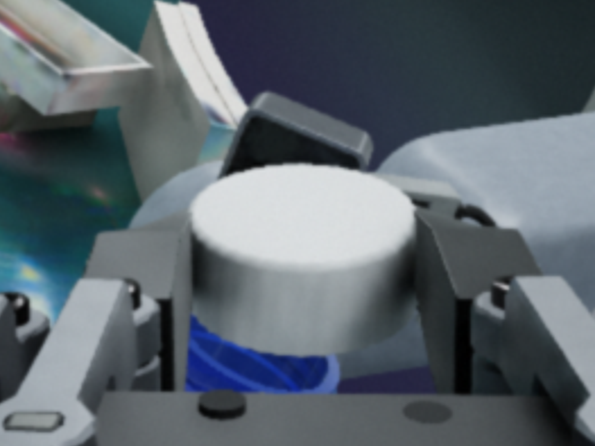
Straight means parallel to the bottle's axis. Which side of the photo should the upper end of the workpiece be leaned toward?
The right.
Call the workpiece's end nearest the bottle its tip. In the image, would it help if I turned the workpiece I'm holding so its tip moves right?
No
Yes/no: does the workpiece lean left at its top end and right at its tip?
yes
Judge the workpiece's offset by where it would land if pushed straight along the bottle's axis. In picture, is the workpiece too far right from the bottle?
Yes
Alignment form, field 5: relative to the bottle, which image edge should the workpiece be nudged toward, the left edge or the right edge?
Left edge
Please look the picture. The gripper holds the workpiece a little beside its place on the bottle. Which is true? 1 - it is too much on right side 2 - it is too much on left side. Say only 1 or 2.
1
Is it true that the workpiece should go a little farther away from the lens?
No
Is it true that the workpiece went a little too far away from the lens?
Yes
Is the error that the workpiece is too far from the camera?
Yes
